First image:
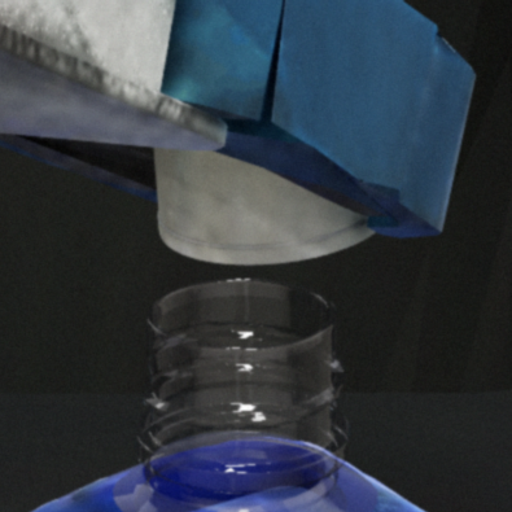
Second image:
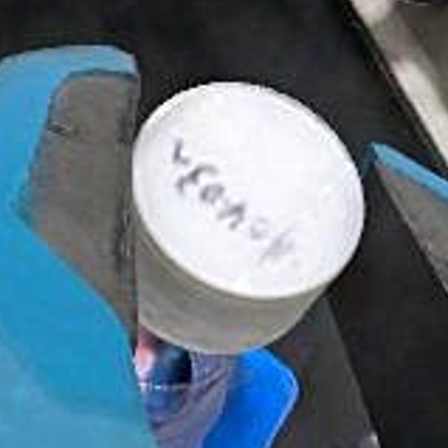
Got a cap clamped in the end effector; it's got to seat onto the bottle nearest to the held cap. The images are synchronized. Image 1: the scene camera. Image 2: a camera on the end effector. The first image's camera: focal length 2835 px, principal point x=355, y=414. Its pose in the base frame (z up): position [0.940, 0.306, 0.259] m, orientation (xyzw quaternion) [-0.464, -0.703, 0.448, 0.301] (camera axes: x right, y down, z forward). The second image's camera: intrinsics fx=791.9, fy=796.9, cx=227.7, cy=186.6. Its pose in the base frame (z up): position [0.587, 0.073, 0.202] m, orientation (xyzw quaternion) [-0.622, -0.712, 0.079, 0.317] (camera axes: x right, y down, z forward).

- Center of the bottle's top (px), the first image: x=241, y=311
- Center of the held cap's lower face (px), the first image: x=275, y=219
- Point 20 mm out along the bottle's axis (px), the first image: x=240, y=204
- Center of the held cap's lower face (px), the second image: x=213, y=244
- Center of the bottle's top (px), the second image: x=165, y=306
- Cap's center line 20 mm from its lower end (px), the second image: x=245, y=192
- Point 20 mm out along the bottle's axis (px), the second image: x=199, y=261
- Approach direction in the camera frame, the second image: [-0.35, 0.51, 0.79]
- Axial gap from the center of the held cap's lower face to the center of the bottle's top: 15.7 mm
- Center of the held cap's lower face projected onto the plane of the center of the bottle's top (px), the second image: x=186, y=280
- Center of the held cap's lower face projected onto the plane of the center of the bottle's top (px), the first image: x=275, y=302

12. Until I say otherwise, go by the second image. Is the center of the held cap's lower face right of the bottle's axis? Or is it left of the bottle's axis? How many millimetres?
Right, 3.9 mm

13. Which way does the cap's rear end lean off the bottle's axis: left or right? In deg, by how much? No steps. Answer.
Left, 5 degrees

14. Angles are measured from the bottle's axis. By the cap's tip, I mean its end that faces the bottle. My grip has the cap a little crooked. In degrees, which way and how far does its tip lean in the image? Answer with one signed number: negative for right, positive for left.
-5°

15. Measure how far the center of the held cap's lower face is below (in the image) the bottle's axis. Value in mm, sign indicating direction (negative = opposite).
-6.1

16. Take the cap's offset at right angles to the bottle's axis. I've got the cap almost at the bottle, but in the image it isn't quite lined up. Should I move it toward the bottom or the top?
bottom

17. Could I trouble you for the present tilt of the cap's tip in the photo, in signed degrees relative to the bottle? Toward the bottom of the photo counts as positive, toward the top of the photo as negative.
-3°

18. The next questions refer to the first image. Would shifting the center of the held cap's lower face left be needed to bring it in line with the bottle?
Yes

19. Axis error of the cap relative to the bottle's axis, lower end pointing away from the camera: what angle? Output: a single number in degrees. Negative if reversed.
1
